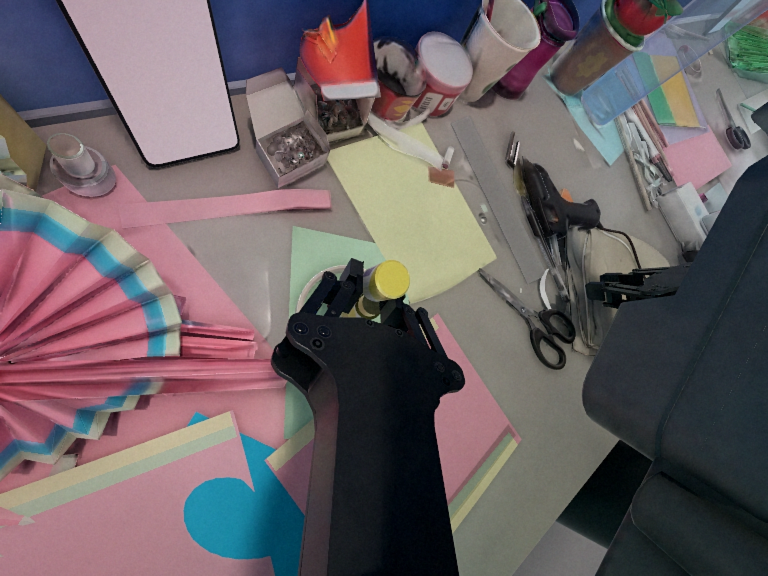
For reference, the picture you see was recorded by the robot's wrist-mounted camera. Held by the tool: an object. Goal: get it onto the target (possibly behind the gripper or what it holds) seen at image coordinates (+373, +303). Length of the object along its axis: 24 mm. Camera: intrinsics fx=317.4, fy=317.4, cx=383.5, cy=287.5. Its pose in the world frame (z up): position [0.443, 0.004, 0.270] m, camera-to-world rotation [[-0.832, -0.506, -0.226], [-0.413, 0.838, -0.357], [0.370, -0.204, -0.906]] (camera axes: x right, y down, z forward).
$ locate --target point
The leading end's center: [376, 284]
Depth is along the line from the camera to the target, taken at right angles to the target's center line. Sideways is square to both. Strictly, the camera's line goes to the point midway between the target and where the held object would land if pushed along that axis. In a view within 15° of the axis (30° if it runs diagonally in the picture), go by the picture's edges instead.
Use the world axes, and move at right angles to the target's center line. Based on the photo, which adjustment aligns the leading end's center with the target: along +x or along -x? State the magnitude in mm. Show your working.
Move toward the bottom of the picture ≈ 9.8 mm, along [-0.84, 0.54, 0.00]
Move to the far side ≈ 5.0 mm, along [-0.54, -0.84, 0.00]
x: 9.8 × -0.84 + 5.0 × -0.54 = -10.9 mm
Final answer: -x, 10.9 mm
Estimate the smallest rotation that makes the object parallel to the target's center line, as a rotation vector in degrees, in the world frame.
[3, 5, 0]
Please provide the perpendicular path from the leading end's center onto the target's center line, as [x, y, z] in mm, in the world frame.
[-10.9, 1.1, 0.0]
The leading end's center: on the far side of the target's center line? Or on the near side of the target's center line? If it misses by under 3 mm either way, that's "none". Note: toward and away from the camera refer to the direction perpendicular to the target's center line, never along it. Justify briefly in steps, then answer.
Leading end at [376, 284], target at [373, 303]
Gap along the axis ≈ 30.1 mm
Pushed straight on, it lands at [360, 293]
Its miss has a component of 6.8 px to the near side
Scale that way ≈ 1.36 px/mm
Offset = 6.8 / 1.36 = 5.0 mm
Final answer: Near side
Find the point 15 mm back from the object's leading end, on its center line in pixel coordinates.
[386, 280]
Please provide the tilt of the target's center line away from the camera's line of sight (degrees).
22°
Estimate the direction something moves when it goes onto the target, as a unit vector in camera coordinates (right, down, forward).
[-0.37, 0.20, 0.91]
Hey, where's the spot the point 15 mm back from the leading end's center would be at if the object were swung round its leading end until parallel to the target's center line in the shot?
[385, 278]
